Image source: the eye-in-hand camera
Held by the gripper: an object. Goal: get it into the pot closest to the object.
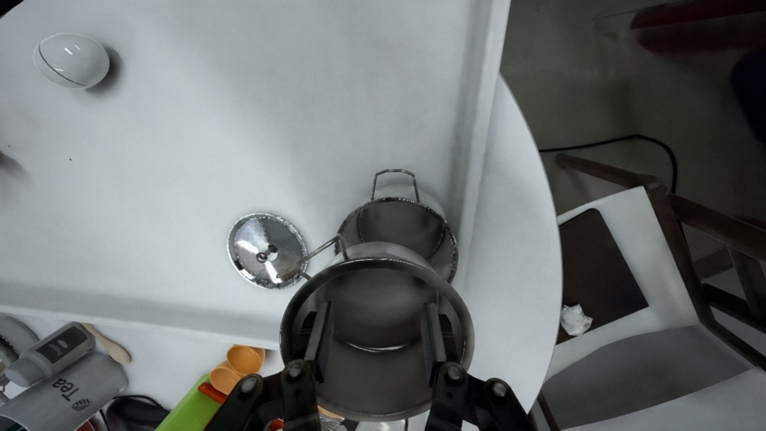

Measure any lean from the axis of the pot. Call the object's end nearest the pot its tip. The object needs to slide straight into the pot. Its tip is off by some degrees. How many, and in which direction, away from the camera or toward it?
5 degrees, away from the camera.

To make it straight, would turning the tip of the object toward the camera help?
Yes

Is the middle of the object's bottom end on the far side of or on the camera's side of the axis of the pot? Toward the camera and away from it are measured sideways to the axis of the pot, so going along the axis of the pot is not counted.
Far side

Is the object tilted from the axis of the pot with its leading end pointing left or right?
Left

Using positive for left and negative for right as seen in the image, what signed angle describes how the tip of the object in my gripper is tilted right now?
7°

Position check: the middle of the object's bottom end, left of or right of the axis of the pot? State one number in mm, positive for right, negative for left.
-5

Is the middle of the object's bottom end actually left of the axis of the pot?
Yes

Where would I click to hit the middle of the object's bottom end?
[378, 299]

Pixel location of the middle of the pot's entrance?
[394, 258]

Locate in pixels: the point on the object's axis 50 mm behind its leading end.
[376, 355]

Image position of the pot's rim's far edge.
[383, 306]

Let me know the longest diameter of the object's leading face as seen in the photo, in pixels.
122 px

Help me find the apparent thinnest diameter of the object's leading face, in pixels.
108 px

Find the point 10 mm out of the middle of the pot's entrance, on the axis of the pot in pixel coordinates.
[393, 264]

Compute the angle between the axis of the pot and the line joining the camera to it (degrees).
28°

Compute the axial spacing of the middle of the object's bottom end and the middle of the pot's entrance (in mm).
34 mm

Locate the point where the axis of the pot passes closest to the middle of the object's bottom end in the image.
[389, 282]

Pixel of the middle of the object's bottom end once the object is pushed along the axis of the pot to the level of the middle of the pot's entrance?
[384, 273]
